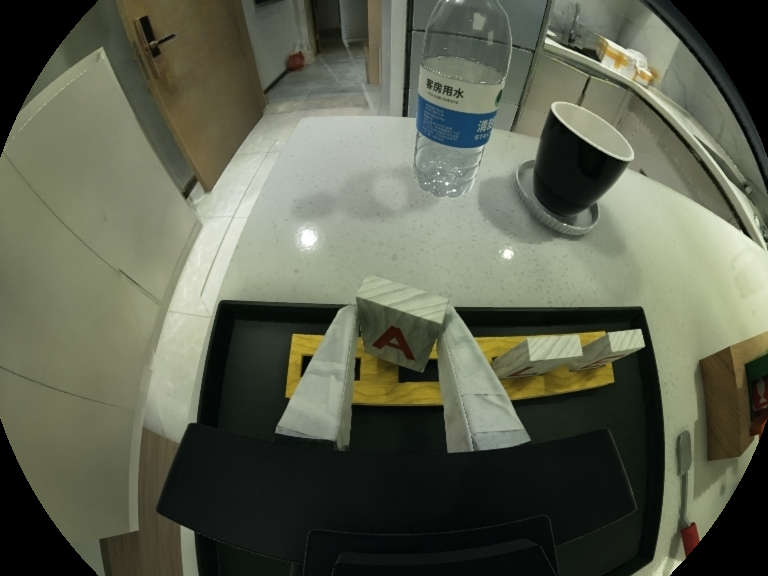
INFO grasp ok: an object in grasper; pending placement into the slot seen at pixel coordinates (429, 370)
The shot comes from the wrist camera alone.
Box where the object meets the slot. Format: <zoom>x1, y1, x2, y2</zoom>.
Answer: <zoom>300, 260, 490, 450</zoom>
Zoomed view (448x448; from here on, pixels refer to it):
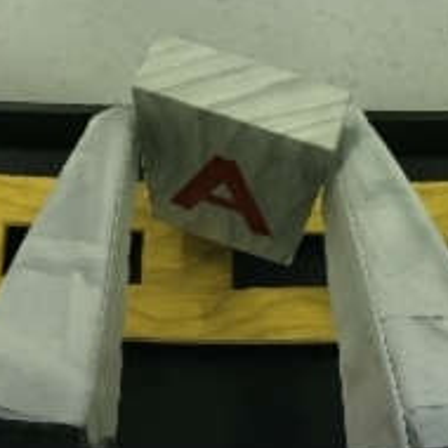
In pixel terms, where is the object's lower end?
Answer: [227, 221]
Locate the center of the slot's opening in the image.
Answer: [304, 259]
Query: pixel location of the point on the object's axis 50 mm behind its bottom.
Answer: [239, 107]
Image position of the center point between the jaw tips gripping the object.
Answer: [231, 135]
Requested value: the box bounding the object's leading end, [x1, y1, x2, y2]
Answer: [149, 175, 304, 267]
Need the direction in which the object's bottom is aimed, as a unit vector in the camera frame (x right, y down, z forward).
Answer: [0.00, 0.58, 0.81]
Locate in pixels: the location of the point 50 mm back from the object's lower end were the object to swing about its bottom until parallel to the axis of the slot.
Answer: [240, 146]
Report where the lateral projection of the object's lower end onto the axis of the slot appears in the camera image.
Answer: [312, 250]
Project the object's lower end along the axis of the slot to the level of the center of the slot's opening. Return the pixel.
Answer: [225, 232]
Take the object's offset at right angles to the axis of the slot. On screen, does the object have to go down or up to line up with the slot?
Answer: Down
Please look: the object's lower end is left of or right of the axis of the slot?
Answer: left
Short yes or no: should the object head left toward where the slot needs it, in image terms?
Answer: No
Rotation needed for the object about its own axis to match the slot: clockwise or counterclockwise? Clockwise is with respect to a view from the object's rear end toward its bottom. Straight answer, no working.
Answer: counterclockwise
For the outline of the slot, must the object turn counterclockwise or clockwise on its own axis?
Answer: counterclockwise
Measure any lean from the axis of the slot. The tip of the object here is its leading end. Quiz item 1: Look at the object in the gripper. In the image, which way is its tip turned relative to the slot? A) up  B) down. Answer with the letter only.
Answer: B
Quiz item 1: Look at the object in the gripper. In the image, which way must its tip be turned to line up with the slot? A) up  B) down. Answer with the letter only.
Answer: A
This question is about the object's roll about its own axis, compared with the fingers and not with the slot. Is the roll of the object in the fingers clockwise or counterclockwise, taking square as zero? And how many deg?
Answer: clockwise, 19.2°
